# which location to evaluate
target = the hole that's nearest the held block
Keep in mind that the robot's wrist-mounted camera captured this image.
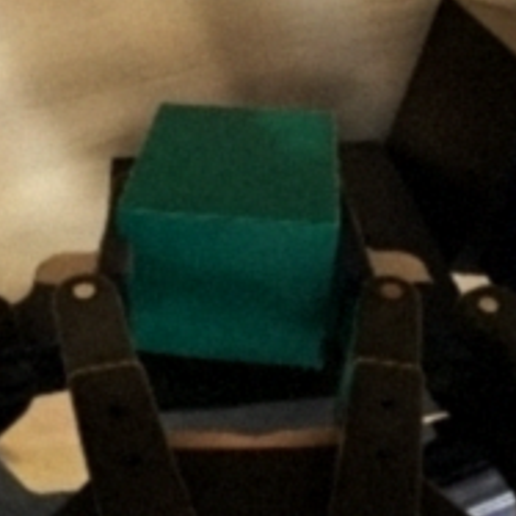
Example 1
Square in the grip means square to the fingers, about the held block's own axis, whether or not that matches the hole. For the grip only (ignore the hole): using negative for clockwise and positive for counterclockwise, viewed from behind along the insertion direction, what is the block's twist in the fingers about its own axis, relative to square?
-9°
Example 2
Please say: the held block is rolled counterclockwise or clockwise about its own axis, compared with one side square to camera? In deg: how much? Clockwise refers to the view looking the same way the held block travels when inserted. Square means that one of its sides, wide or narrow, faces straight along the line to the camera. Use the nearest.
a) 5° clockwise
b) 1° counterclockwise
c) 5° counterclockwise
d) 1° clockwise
a
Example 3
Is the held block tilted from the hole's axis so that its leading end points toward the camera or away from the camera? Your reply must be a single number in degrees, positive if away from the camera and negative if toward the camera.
0
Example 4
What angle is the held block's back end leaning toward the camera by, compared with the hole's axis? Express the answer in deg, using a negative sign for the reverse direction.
0
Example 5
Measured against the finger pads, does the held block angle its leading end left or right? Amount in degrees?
Right, 2°
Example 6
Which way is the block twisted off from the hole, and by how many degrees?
Clockwise, 13°
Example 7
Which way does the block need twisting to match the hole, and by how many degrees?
Counterclockwise, 13°
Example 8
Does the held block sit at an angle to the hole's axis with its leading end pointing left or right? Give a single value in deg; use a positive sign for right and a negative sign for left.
-1
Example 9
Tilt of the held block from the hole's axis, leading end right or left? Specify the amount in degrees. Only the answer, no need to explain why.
Left, 1°
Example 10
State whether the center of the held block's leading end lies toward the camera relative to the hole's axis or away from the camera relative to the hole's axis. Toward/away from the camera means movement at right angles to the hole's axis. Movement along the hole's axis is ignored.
Toward
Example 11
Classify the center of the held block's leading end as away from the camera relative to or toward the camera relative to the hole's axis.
Toward
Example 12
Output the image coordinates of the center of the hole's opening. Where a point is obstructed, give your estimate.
(310, 297)
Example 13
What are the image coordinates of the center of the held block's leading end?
(236, 299)
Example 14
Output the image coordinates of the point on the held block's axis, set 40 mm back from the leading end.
(239, 176)
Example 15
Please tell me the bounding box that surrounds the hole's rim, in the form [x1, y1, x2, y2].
[214, 234, 419, 373]
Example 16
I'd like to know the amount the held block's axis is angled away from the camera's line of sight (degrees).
44°
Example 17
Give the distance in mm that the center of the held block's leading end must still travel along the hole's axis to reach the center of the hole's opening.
1.7 mm
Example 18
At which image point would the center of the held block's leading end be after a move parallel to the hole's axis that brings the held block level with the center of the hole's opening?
(236, 303)
